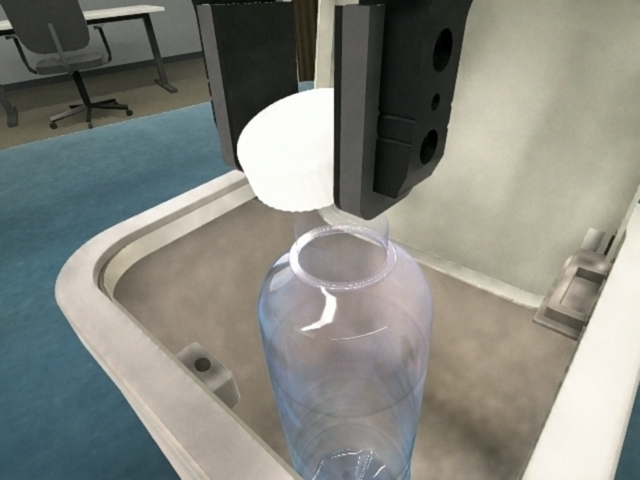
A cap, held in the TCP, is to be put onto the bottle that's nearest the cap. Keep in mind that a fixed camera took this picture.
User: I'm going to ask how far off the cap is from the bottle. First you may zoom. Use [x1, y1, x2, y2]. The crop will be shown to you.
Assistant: [170, 50, 500, 380]
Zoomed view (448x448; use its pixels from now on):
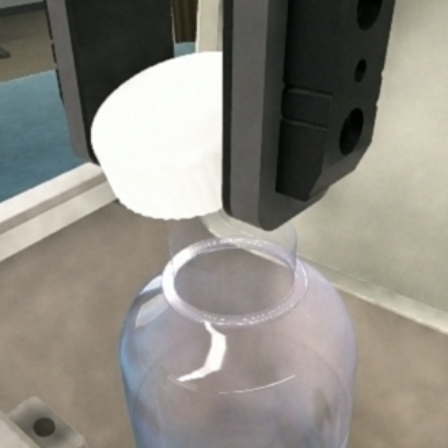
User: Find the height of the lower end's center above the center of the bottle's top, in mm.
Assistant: 28.1
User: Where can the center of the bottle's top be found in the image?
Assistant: [233, 274]
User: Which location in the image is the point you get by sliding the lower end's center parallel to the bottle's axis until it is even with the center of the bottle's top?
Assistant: [206, 280]
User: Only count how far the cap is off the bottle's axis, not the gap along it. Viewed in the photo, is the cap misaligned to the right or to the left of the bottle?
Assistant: Left
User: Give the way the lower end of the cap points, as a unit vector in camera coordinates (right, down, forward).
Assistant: [0.26, 0.63, 0.73]
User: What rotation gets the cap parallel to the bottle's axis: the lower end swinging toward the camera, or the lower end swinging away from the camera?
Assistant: Toward
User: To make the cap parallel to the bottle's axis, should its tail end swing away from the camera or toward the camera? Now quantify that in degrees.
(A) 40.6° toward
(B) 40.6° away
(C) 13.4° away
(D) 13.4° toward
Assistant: C
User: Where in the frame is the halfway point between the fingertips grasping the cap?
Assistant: [195, 141]
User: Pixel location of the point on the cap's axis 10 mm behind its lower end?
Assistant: [179, 107]
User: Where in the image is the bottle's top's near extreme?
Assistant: [238, 325]
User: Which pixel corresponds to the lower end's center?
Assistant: [195, 155]
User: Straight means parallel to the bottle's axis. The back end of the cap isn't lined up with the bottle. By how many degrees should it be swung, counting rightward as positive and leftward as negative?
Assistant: +11.5°
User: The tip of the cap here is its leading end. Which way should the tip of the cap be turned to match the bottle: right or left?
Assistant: Left
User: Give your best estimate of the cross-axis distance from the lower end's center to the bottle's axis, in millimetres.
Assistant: 6.0
